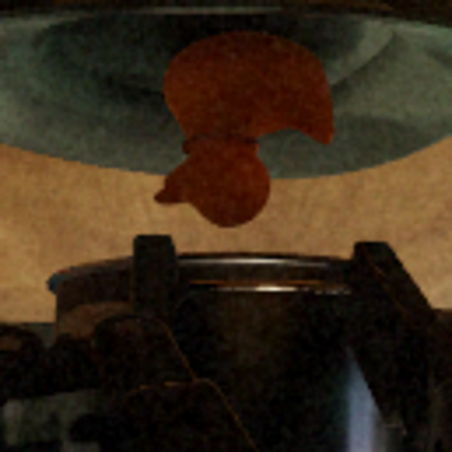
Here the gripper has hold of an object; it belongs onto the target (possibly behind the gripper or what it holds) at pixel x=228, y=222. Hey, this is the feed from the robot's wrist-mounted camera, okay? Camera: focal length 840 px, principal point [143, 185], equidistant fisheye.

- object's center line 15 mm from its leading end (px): [228, 343]

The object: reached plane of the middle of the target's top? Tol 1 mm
no
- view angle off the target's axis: 75.4°

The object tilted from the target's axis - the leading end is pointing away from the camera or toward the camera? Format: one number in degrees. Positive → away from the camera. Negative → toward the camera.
-0.6
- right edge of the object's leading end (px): [407, 285]
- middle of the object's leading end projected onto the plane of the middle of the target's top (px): [228, 219]
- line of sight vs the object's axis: 80.5°
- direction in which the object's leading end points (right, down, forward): [0.02, -0.96, 0.28]

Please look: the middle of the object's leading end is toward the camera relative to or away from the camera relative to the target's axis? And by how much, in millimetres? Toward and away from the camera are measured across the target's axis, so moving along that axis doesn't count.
Can't tell exactly from this view: probably between 15.0 mm toward and 1.0 mm away. A closer look or another angle would help.
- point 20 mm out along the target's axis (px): [228, 294]
